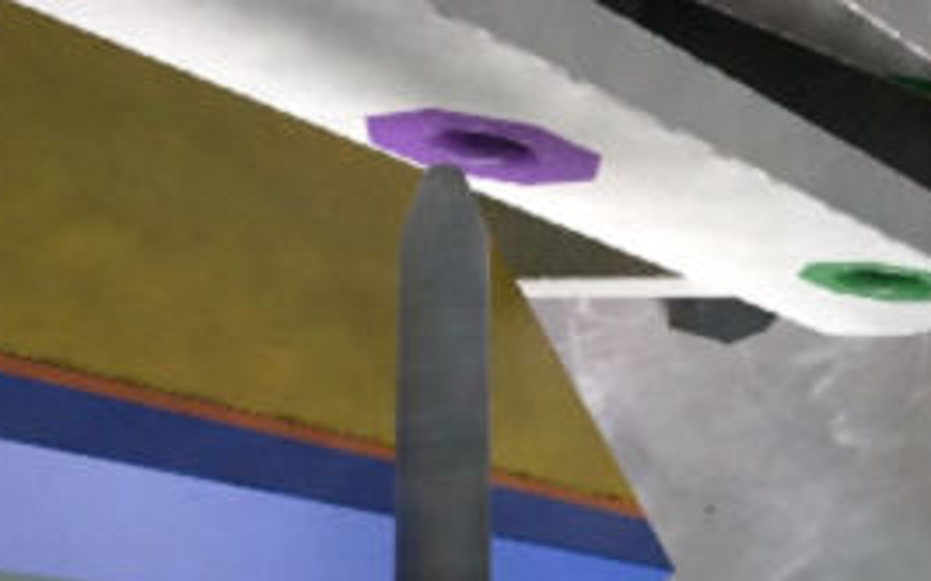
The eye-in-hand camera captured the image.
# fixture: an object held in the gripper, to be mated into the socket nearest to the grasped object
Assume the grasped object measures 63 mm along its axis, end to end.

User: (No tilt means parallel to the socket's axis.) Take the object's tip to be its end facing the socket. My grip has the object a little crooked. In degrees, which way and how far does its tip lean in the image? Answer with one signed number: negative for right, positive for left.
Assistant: 10°
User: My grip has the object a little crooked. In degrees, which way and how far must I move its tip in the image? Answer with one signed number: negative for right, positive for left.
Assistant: -10°
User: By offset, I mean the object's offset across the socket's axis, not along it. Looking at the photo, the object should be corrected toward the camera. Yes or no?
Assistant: No
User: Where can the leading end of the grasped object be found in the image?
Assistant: x=444, y=166
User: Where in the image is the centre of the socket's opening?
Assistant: x=482, y=149
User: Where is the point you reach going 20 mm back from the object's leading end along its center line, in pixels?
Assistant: x=443, y=479
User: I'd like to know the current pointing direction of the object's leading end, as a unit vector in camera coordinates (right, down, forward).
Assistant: [-0.02, -0.95, 0.32]
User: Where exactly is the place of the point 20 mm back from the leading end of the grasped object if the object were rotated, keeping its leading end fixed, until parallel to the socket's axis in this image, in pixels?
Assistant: x=386, y=474
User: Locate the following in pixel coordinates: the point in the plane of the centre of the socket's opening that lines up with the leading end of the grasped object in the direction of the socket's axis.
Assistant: x=453, y=112
